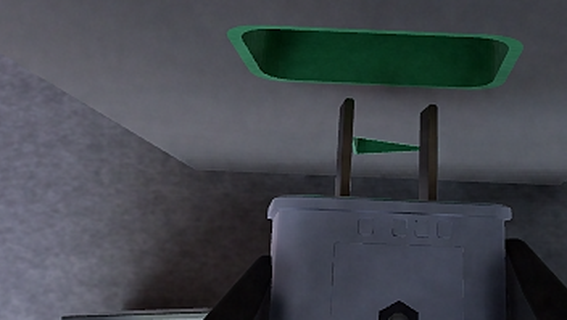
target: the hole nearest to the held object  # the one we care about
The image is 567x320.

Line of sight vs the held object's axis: 77°

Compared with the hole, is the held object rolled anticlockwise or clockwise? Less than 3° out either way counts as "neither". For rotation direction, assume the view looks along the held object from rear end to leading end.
Clockwise
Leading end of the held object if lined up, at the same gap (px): (374, 89)
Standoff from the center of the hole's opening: 0.42 cm
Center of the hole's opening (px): (376, 61)

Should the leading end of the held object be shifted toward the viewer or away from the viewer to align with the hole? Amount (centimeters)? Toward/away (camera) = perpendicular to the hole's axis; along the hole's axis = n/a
Toward, 0.96 cm

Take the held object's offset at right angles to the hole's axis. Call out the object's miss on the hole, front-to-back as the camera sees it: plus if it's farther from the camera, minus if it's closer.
+9.6 mm
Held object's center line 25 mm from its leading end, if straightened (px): (380, 278)

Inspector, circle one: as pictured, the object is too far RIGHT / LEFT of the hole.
Right

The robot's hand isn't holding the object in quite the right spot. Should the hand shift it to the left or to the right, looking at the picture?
It should shift it to the left.
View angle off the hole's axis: 74°
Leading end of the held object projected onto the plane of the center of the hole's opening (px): (389, 78)
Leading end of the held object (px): (388, 105)
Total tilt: 1°
